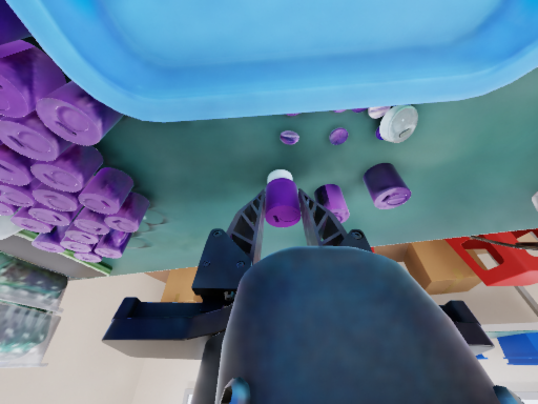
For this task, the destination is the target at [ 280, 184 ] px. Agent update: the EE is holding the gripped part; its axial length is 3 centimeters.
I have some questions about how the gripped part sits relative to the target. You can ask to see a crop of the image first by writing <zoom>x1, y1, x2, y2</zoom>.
<zoom>230, 150, 340, 260</zoom>
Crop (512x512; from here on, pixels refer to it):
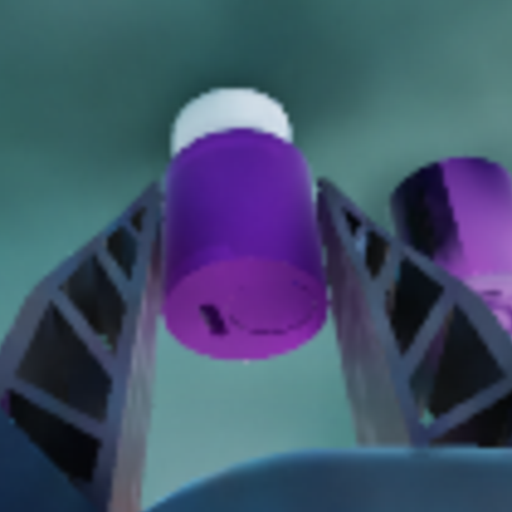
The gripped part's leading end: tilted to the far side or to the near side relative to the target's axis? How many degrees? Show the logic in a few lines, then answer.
Leading end at (237, 183)
30 mm back along its center line: (245, 313)
If it were straight, that would be at (246, 318)
The difference has a component of 4.6 px to the near side
At about 3.53 px/mm, that's 4.6 / 3.53 = 1.3 mm
Its back end leans asin(1.3 / 30) = 2° that way, so its leading end points to the far side
Final answer: Far side, 2°
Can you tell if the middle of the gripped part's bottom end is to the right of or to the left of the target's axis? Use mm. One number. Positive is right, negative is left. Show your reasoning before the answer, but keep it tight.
Leading end at (237, 183), target at (233, 160)
Gap along the axis ≈ 8.4 mm
Pushed straight on, it lands at (234, 151)
Its miss has a component of 2.3 px right
Scale that way ≈ 5.2 px/mm
Offset = 2.3 / 5.2 = 0.4 mm
Final answer: +0.4
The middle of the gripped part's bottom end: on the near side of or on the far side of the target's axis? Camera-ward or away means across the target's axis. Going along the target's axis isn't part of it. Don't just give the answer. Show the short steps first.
Leading end at (237, 183), target at (233, 160)
Gap along the axis ≈ 8.4 mm
Pushed straight on, it lands at (234, 151)
Its miss has a component of 9.2 px to the near side
Scale that way ≈ 3.71 px/mm
Offset = 9.2 / 3.71 = 2.5 mm
Final answer: Near side
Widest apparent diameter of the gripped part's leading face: 147 px
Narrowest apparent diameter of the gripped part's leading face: 106 px
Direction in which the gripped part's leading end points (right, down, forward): [-0.01, -0.74, 0.67]
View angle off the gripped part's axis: 44°
